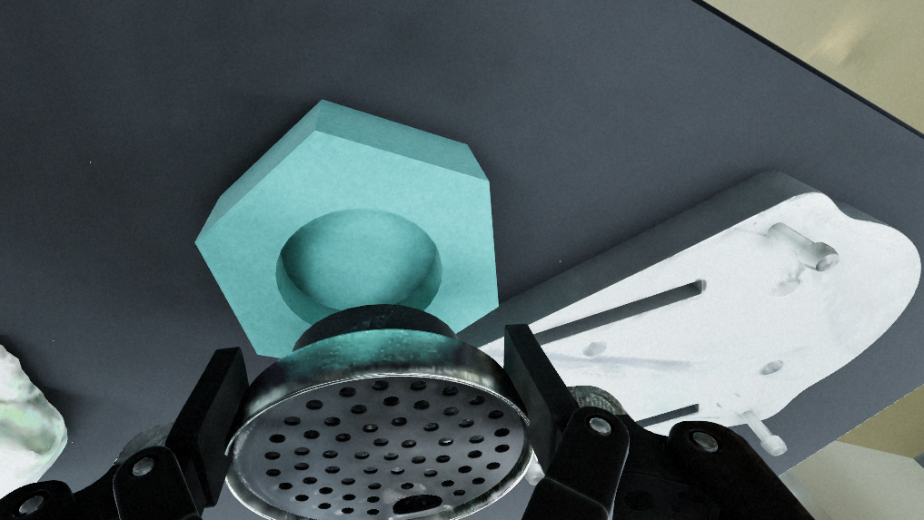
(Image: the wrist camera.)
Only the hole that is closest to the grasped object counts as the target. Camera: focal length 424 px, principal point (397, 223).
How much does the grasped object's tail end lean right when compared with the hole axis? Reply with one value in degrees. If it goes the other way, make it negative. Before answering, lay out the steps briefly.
Leading end at (377, 364)
30 mm back along its center line: (382, 446)
If it were straight, that would be at (381, 445)
The difference has a component of 0.3 px right
At about 3.31 px/mm, that's 0.3 / 3.31 = 0.1 mm
Its tail end leans asin(0.1 / 30) = 0° that way
Final answer: 0
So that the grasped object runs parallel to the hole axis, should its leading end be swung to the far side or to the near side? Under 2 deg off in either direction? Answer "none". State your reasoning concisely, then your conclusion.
If it were straight, the grasped object would be seen about 51° from end-on
It's seen about 52° from end-on
Its tail end leans 52 - 51 = 1° to the far side, so its leading end points to the near side
Final answer: none
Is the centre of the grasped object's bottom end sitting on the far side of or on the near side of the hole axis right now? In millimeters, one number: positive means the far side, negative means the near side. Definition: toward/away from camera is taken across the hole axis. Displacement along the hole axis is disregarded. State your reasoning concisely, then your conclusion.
Leading end at (377, 364), hole at (360, 278)
Gap along the axis ≈ 31.7 mm
Pushed straight in, it lands at (373, 303)
Its miss has a component of 26.2 px to the far side
Scale that way ≈ 1.82 px/mm
Offset = 26.2 / 1.82 = 14.4 mm
Final answer: 14.4
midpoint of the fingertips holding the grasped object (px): (377, 339)
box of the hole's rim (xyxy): [275, 208, 442, 335]
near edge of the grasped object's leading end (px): (375, 302)
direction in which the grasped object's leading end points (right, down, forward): [-0.09, -0.56, 0.83]
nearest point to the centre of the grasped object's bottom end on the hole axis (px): (361, 337)
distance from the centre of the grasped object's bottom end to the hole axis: 15.2 mm
